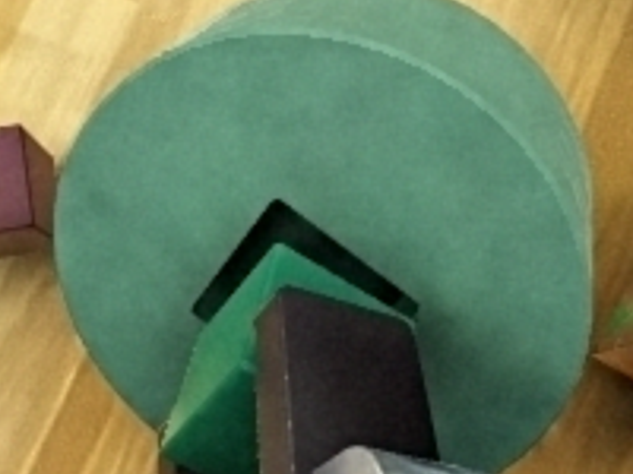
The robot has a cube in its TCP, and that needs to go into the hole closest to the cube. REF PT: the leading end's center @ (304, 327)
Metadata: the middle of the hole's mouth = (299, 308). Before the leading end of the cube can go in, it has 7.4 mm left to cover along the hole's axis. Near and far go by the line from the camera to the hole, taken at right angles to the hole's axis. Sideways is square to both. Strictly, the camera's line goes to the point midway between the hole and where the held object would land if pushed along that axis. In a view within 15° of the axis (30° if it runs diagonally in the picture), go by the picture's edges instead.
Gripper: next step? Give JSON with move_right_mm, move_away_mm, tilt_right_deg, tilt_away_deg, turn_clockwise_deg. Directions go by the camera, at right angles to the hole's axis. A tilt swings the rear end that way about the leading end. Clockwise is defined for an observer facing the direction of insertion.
{"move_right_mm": -2.0, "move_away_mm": 2.7, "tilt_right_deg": -10, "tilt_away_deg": -7, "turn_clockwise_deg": -1}
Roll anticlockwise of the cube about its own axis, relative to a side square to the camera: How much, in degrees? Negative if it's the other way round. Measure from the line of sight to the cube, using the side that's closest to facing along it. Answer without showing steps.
-24
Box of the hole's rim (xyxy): [189, 195, 422, 407]
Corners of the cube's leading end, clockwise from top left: (278, 237), (419, 320), (326, 402), (198, 332)
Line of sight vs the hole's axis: 36 degrees
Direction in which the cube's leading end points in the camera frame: [0.17, -0.68, 0.71]
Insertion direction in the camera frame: [0.29, -0.53, 0.80]
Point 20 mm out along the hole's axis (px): (262, 379)
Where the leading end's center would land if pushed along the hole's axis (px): (316, 302)
